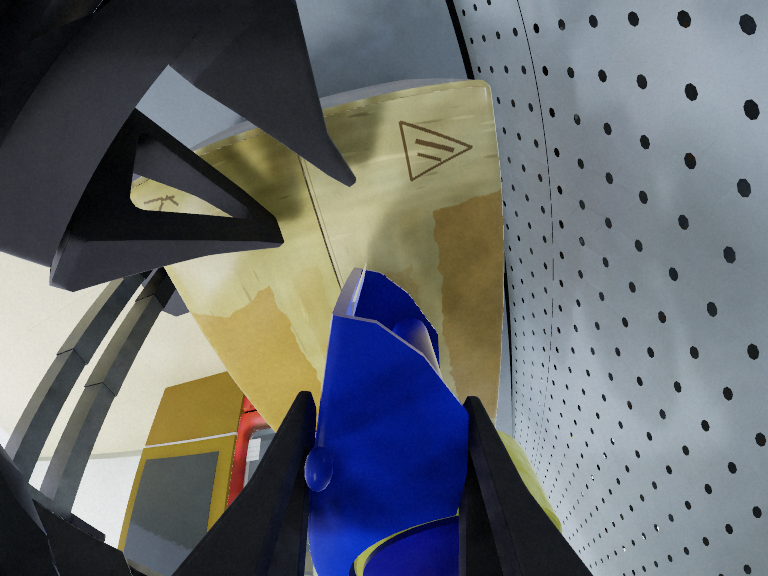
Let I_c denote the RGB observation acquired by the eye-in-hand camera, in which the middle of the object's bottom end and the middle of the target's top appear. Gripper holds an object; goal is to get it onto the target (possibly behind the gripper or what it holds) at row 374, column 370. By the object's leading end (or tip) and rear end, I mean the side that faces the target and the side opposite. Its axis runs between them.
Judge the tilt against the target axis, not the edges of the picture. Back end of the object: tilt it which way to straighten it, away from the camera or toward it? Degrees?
Away from the camera, 21°
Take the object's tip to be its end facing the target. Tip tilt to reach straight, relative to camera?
21° toward the camera.
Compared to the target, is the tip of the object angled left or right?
Right.
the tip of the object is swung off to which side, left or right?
right
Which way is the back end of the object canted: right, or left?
It's canted left.
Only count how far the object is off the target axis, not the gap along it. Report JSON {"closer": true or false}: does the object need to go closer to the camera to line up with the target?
{"closer": true}
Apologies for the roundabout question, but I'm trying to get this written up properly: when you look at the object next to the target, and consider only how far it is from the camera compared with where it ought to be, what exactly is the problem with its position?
It's too far from the camera
